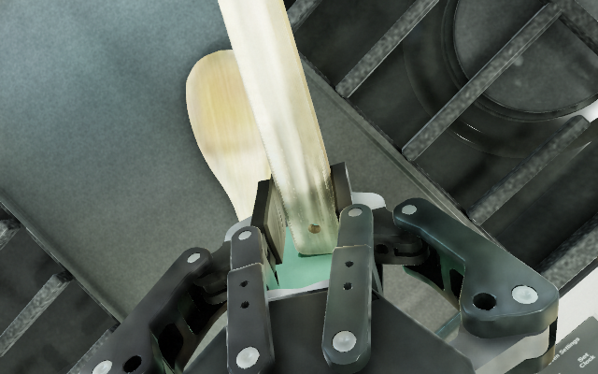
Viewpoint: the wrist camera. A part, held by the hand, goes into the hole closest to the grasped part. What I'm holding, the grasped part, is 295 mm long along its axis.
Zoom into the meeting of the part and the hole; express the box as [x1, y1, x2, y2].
[170, 80, 400, 310]
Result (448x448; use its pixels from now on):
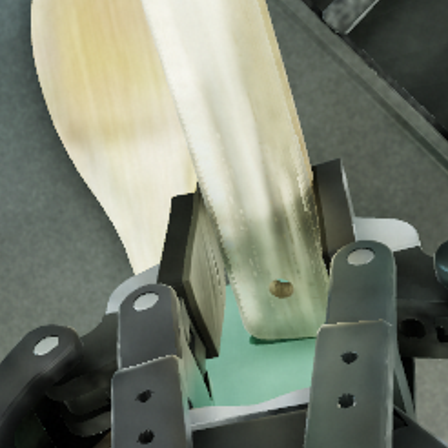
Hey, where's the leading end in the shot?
(296, 330)
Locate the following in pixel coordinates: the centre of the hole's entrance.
(298, 332)
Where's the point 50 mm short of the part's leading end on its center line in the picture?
(251, 183)
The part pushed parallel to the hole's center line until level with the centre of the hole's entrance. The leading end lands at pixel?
(298, 335)
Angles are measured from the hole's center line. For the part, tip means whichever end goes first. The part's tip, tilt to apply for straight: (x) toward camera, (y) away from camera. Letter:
x
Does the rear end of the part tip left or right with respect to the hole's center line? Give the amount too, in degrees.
right, 0.8°
